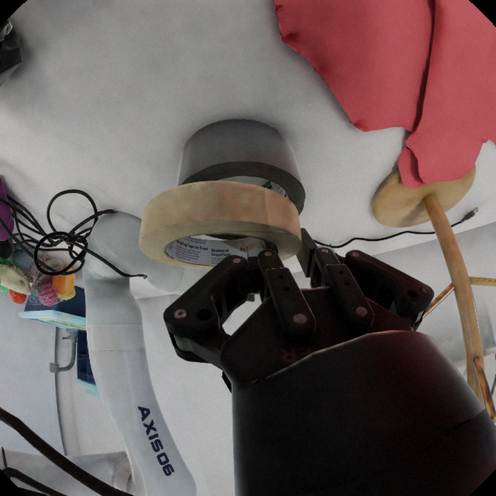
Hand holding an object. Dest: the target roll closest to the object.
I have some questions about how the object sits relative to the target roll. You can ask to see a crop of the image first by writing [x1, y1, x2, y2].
[90, 50, 380, 340]
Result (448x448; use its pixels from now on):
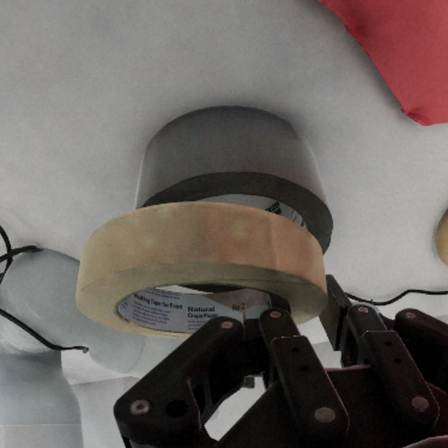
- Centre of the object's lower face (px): (202, 266)
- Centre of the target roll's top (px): (232, 246)
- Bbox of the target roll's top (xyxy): [129, 172, 333, 294]
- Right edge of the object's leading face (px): (318, 265)
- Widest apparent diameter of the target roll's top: 206 px
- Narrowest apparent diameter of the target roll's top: 121 px
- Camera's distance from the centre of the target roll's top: 17.8 cm
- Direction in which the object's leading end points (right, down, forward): [-0.04, -0.96, 0.29]
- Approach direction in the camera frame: [-0.07, -0.90, 0.43]
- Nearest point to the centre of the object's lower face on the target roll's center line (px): (233, 263)
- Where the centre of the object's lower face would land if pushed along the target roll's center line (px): (202, 249)

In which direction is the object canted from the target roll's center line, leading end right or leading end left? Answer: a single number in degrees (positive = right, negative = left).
1.2

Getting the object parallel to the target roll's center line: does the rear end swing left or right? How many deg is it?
Right, 1.2 deg

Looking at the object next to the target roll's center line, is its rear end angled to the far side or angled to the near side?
Far side

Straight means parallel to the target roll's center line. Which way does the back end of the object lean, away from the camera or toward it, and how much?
Away from the camera, 8.4 degrees.

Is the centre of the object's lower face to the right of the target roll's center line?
No

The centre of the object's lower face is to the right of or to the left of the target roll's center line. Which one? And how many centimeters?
Left, 1.52 cm
